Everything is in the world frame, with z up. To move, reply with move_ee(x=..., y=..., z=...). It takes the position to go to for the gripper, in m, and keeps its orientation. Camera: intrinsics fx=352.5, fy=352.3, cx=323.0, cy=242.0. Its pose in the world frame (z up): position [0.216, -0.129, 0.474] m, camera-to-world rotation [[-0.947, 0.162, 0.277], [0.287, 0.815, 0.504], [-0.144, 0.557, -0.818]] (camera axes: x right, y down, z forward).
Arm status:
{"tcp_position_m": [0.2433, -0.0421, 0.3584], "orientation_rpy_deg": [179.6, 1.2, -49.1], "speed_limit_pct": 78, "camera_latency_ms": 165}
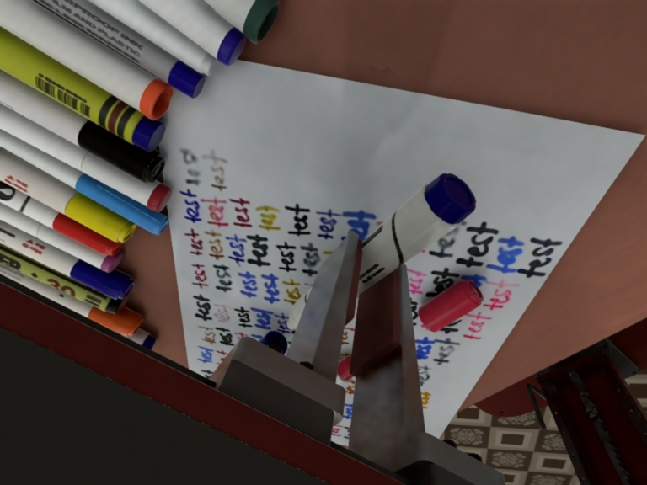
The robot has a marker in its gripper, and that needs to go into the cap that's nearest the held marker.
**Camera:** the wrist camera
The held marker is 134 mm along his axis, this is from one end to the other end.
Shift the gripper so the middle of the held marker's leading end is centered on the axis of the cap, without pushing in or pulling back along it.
move_ee(x=0.2413, y=-0.0392, z=0.3581)
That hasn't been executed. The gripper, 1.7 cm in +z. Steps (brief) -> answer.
Now at [0.2433, -0.0421, 0.3584]
Move by [0.0000, 0.0000, 0.0170]
x: 0.2433 + 0.0000 = 0.2433
y: -0.0421 + 0.0000 = -0.0421
z: 0.3584 + 0.0170 = 0.3754
=> move_ee(x=0.2433, y=-0.0421, z=0.3754)
